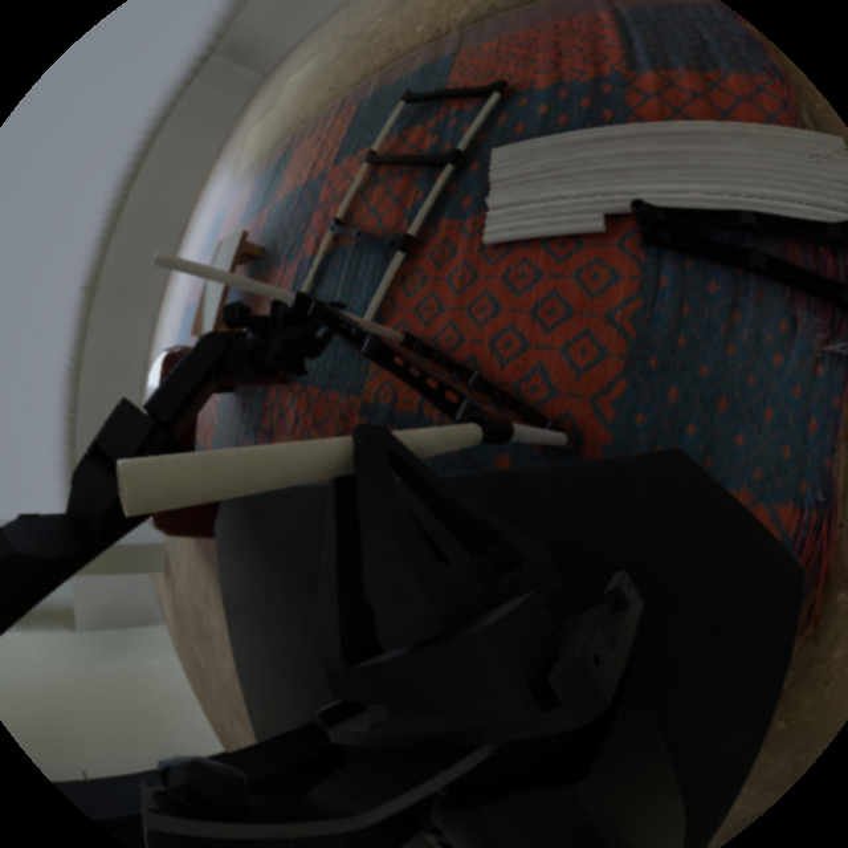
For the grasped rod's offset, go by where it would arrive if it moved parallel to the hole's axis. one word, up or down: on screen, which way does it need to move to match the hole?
up

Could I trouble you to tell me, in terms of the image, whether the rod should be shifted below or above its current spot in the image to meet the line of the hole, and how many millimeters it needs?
Above, 4.6 mm

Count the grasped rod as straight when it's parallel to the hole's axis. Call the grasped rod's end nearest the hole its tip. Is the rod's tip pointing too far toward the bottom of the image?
No

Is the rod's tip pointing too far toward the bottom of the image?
No

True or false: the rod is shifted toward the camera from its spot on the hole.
True

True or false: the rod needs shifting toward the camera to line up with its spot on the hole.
False

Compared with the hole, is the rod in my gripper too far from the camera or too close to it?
It's too close to the camera.

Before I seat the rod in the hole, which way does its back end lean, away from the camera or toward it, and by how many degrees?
Toward the camera, by 6.3 degrees.

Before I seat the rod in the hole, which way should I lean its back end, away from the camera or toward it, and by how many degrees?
Away from the camera, by 6.3 degrees.
